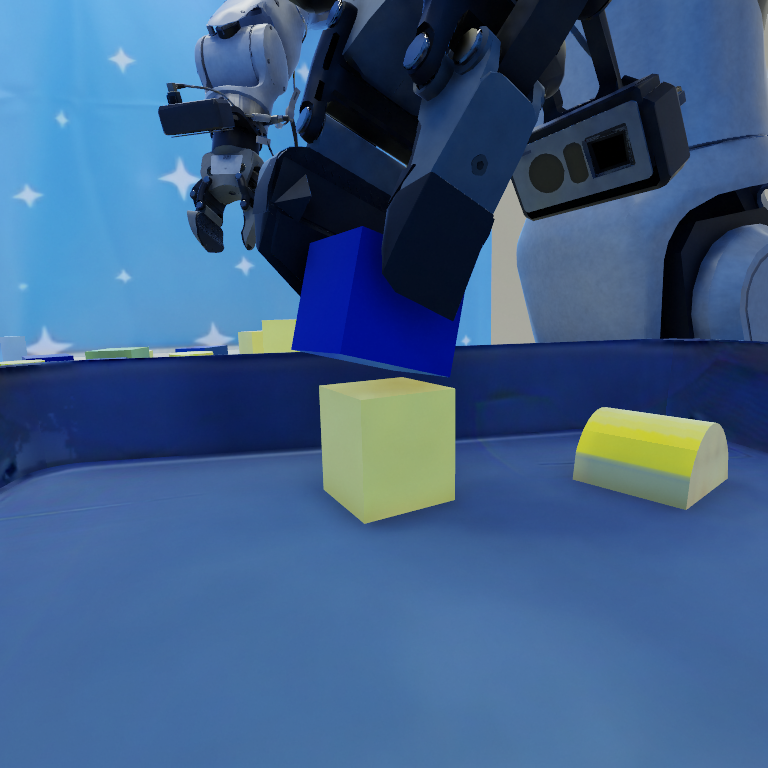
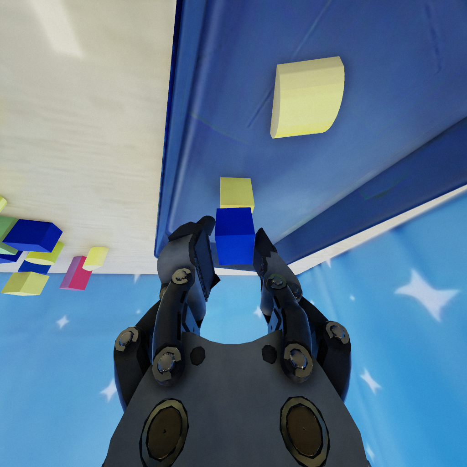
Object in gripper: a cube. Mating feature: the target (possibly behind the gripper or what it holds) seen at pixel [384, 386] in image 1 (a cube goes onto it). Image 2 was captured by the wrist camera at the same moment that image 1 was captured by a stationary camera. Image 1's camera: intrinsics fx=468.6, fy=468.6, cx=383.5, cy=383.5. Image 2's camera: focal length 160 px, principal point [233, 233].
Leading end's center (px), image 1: [370, 363]
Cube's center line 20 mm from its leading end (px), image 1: [382, 292]
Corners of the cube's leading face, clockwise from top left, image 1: [291, 349], [340, 353], [449, 377], [391, 370]
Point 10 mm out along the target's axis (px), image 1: [383, 350]
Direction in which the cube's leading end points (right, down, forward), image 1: [-0.17, 0.98, -0.01]
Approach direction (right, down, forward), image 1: [0.02, 0.99, 0.15]
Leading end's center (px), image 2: [234, 224]
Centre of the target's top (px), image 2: [236, 215]
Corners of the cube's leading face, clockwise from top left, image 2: [216, 208], [250, 207], [248, 237], [220, 238]
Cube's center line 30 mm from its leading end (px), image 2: [235, 251]
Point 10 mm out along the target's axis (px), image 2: [236, 225]
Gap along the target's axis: 6.6 mm
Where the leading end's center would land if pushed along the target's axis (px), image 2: [233, 217]
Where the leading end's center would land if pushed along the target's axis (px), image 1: [370, 387]
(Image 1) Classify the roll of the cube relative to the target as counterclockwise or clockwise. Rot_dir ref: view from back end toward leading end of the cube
Counterclockwise
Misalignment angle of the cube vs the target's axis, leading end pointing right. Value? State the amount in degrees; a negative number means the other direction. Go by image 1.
-12
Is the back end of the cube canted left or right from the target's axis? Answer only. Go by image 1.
Right
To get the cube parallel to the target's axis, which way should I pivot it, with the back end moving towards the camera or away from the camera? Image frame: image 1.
Towards
